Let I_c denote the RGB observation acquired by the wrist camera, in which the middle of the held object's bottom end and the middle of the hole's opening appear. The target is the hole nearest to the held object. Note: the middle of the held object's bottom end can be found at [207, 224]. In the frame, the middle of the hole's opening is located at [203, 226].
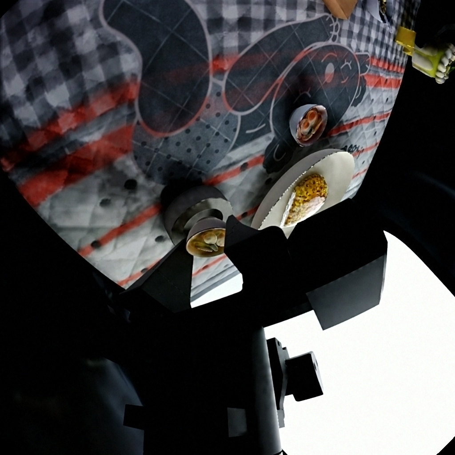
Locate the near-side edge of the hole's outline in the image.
[195, 214]
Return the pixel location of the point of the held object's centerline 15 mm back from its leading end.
[210, 238]
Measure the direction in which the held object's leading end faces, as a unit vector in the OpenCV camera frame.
[-0.22, -0.79, 0.58]
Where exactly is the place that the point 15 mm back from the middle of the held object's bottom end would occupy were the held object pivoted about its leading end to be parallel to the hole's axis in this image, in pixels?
[216, 237]
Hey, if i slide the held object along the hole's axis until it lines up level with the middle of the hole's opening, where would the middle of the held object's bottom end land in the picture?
[205, 221]
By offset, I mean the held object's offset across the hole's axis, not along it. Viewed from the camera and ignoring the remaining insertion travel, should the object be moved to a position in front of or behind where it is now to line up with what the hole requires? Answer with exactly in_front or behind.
behind
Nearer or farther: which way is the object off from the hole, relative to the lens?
Nearer
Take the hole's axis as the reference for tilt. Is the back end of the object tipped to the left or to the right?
left
